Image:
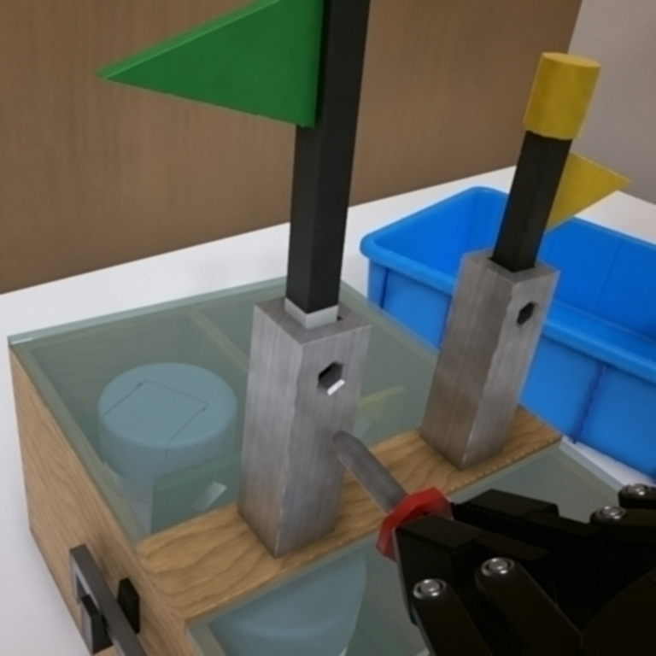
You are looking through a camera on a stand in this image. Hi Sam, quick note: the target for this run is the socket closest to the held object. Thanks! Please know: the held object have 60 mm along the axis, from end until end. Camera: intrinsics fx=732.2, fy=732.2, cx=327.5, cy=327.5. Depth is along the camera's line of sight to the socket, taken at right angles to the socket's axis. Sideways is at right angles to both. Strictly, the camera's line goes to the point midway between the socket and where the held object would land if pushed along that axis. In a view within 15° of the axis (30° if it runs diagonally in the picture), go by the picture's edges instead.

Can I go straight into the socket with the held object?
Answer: No. Tilt the held object's tail end 4 degrees up in the image and 2 degrees farther from the camera, pivoting on its leading end. Move the held object 9 mm up in the image and 1 mm farther from the camera. Then guide it straight in.
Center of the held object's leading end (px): (337, 435)
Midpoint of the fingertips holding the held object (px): (425, 541)
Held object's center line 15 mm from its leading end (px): (376, 480)
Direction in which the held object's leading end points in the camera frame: [-0.52, -0.51, 0.69]
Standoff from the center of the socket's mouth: 13 mm
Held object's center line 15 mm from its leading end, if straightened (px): (381, 477)
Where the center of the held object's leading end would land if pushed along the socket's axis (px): (304, 403)
